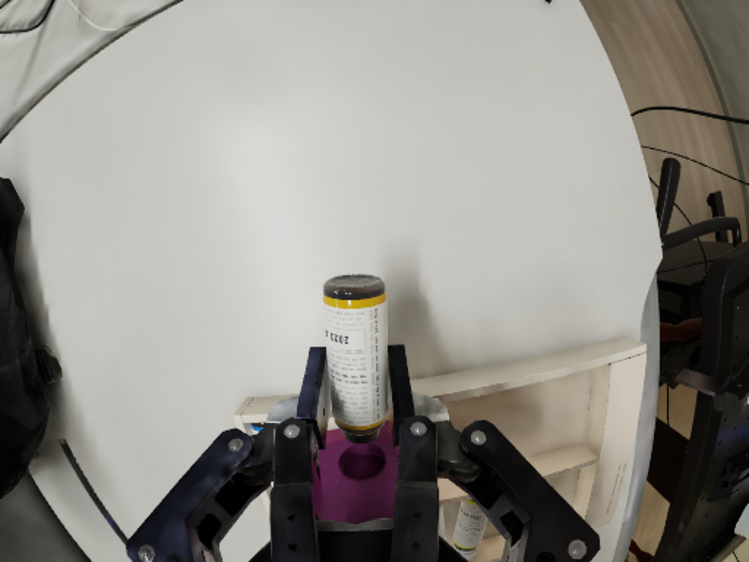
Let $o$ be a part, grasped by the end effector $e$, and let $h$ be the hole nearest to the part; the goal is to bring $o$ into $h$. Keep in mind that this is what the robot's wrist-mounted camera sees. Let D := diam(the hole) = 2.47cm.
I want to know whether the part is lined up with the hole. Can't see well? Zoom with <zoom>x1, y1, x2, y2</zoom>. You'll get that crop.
<zoom>220, 212, 570, 562</zoom>
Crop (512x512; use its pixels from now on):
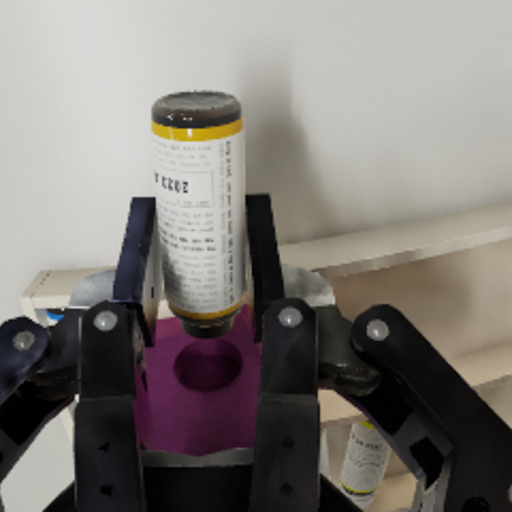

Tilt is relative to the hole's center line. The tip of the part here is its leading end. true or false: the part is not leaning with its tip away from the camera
true

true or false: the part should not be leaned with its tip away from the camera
false

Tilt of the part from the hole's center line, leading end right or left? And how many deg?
left, 9°

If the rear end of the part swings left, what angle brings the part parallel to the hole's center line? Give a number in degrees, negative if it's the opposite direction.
9

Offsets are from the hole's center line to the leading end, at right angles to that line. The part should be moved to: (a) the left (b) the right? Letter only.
a

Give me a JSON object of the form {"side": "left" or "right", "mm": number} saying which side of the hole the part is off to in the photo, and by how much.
{"side": "right", "mm": 3.5}

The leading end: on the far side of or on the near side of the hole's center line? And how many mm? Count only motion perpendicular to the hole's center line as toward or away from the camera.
near side, 6.3 mm

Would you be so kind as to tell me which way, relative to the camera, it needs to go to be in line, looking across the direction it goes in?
Away from the camera
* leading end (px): [206, 321]
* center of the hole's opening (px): [207, 363]
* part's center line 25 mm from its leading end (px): [203, 254]
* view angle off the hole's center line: 39°
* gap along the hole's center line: 28.3 mm
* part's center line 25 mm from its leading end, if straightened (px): [191, 262]
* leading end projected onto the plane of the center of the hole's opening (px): [221, 374]
